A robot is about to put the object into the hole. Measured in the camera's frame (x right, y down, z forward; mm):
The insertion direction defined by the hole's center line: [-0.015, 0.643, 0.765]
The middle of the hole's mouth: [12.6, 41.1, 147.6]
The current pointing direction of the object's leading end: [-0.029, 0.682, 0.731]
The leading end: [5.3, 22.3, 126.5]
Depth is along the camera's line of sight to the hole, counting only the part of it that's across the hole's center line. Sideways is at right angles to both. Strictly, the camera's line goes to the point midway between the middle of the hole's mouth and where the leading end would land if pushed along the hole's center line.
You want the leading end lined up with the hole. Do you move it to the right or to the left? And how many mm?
Right, 7.7 mm
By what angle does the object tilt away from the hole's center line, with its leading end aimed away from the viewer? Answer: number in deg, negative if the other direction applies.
-3
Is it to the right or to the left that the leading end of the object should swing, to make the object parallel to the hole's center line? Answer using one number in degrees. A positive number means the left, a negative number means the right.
0
